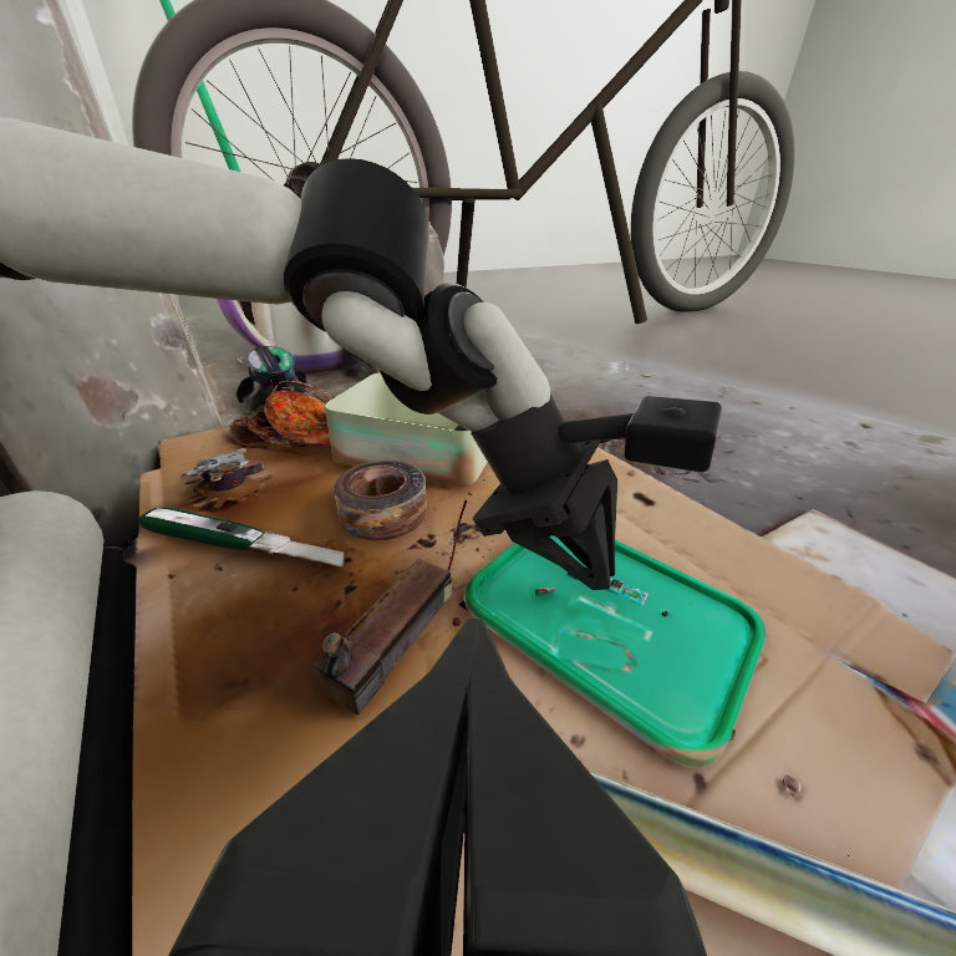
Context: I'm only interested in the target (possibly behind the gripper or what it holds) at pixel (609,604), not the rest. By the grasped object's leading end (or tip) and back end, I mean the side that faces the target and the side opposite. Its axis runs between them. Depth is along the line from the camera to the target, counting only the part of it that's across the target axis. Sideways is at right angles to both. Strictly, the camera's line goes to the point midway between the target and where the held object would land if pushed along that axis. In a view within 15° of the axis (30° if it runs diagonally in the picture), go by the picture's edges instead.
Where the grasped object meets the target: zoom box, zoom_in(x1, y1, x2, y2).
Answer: zoom_in(366, 260, 956, 850)
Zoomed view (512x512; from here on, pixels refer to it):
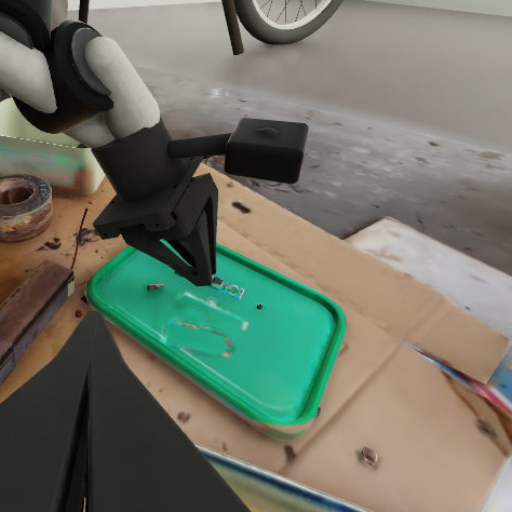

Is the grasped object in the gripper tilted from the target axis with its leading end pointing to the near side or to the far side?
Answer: Far side

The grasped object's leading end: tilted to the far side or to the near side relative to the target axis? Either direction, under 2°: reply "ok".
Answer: Far side

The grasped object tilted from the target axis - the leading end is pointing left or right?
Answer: Right

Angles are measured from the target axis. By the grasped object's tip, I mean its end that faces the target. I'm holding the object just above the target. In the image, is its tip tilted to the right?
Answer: Yes

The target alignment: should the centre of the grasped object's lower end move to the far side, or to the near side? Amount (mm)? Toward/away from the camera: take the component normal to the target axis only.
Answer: Near side, 0.1 mm

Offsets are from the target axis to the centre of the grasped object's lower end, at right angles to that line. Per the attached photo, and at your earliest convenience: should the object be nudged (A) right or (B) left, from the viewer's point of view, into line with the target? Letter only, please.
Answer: A
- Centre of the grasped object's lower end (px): (207, 282)
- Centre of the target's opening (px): (211, 298)
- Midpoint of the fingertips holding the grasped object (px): (206, 279)
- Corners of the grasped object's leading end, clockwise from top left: (179, 265), (244, 290), (239, 300), (174, 274)
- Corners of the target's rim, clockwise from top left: (84, 288), (164, 221), (343, 308), (294, 434)
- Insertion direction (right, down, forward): [-0.02, 0.84, 0.54]
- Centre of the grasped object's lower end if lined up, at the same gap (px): (215, 284)
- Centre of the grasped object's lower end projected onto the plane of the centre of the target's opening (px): (204, 295)
